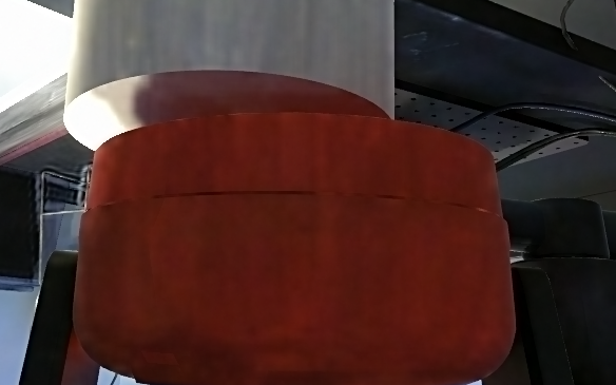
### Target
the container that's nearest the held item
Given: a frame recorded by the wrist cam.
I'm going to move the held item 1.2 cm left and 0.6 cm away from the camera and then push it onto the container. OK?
Not yet. Swing the held item's rear end 4° toward the camera, pivoting on its leading end. Then make that move, and push it straight on.
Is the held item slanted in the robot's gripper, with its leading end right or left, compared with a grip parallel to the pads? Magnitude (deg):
left, 1°
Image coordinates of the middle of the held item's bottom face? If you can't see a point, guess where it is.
[290, 168]
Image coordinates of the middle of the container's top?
[230, 139]
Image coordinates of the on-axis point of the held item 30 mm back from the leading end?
[289, 340]
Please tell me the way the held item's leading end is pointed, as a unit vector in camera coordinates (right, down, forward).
[0.02, -0.94, 0.34]
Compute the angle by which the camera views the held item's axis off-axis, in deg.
78°
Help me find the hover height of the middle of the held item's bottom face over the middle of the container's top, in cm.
0.7 cm
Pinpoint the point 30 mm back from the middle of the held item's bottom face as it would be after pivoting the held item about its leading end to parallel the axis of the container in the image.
[288, 340]
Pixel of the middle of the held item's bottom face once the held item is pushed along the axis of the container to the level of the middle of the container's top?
[291, 131]
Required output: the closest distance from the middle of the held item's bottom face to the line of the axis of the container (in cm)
1.4 cm
